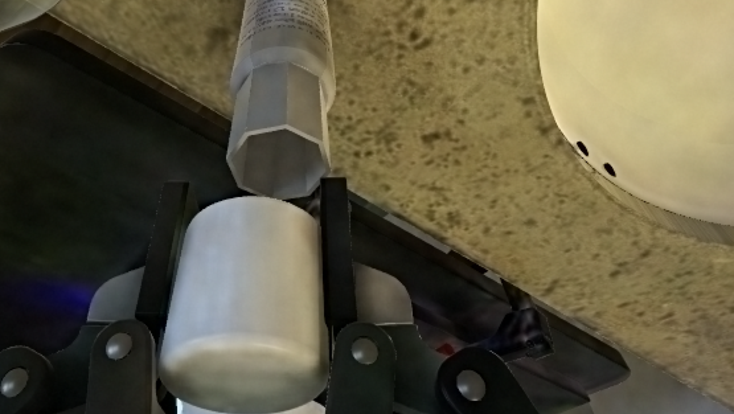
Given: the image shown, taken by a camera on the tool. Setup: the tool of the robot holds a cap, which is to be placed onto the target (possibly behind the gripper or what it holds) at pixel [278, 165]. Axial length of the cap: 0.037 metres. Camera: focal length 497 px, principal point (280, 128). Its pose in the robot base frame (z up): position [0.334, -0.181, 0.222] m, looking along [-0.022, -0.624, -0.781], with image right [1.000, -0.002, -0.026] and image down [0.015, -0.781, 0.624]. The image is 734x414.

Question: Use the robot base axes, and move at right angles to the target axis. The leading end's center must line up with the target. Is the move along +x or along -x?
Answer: +x

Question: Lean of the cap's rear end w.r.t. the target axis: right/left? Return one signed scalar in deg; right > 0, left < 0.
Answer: 1
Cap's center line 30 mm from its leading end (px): (248, 353)
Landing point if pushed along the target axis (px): (261, 177)

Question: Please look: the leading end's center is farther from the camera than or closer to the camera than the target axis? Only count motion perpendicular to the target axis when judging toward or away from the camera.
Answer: Farther
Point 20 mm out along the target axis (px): (276, 219)

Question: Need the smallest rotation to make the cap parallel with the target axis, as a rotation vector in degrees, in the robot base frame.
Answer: [-1, -1, 0]
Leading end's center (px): (256, 238)

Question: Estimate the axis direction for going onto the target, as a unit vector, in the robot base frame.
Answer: [0.00, 0.00, -1.00]
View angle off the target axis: 43°
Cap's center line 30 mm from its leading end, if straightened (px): (246, 352)
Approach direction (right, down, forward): [0.03, -0.62, 0.78]

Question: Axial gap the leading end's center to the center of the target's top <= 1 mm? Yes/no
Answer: No
